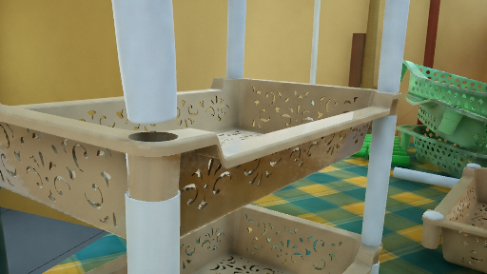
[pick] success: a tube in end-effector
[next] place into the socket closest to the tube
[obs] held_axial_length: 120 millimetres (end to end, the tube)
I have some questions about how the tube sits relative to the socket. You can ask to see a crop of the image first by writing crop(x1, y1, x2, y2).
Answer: crop(40, 0, 260, 220)
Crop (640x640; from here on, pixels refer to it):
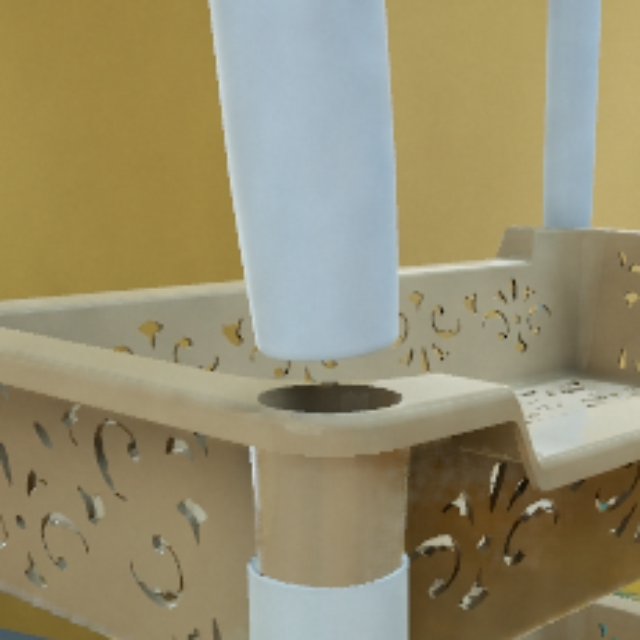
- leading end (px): [328, 343]
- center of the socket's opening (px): [330, 398]
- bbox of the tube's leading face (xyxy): [256, 325, 399, 362]
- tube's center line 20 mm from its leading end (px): [312, 157]
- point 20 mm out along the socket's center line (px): [328, 219]
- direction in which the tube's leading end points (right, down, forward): [0.02, 0.95, 0.30]
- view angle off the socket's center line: 78°
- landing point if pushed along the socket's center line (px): [329, 406]
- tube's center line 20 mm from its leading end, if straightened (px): [326, 155]

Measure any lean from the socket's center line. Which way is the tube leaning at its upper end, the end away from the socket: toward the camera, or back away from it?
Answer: Toward the camera

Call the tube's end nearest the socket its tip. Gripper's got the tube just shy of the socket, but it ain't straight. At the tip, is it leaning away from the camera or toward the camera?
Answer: Away

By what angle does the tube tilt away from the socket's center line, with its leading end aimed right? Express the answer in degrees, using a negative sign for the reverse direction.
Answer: 4

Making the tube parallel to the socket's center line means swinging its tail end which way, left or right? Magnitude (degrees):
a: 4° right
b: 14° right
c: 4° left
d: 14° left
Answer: a

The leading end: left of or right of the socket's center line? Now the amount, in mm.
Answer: left, 0.2 mm

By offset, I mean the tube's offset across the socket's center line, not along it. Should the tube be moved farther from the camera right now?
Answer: Yes

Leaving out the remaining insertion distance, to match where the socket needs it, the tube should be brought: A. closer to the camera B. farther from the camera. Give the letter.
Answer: B
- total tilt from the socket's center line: 7°
